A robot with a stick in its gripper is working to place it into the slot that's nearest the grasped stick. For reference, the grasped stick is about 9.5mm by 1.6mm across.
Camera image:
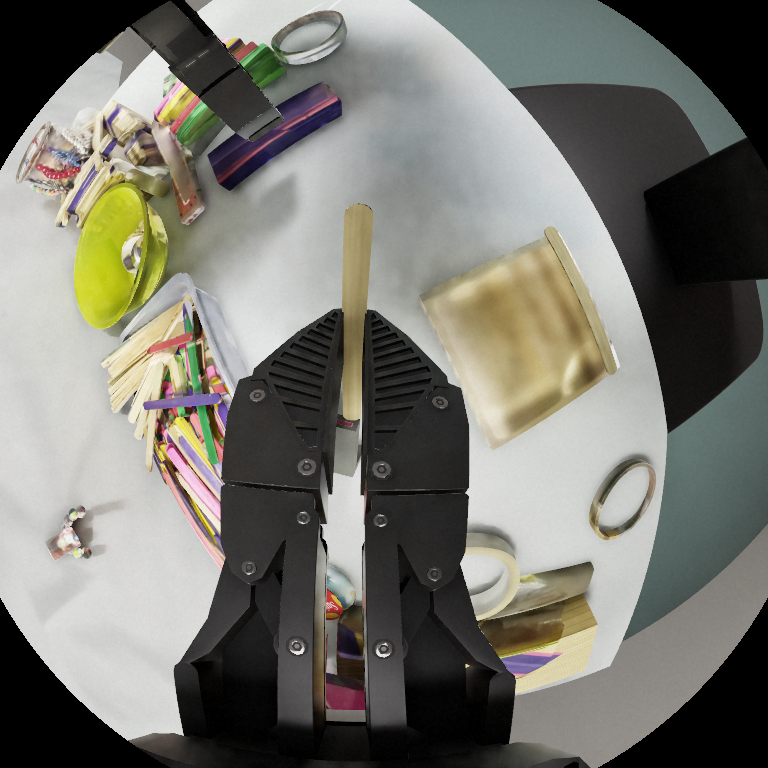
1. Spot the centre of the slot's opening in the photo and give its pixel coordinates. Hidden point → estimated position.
[342, 422]
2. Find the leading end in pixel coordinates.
[351, 419]
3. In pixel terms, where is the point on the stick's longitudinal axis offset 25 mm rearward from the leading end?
[352, 387]
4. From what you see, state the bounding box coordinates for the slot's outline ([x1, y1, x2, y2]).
[332, 418, 352, 426]
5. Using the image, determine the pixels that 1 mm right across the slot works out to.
1.8
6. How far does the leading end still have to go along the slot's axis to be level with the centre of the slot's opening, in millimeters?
1.0 mm
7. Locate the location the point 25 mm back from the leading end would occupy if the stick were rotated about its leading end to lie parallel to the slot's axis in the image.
[354, 385]
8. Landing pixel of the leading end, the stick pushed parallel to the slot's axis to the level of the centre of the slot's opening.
[351, 420]
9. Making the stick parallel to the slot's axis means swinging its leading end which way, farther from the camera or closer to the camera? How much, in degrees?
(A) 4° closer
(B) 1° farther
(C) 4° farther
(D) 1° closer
A
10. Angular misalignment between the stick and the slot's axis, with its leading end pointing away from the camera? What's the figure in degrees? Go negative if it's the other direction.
4
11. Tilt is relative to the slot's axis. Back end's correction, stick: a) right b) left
a
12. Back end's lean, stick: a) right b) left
b
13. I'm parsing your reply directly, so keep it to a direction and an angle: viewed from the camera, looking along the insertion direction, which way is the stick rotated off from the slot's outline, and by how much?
counterclockwise 12°
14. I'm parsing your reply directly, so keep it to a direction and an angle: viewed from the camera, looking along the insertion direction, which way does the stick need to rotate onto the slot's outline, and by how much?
clockwise 12°
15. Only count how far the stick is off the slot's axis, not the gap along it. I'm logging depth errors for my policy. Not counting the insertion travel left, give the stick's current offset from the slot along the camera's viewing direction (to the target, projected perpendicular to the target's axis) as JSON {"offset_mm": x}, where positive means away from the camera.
{"offset_mm": 1.9}
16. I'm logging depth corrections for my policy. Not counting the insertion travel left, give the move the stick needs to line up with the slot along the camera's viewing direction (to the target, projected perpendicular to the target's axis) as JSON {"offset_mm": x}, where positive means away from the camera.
{"offset_mm": -1.9}
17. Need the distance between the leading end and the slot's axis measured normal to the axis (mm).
5.6
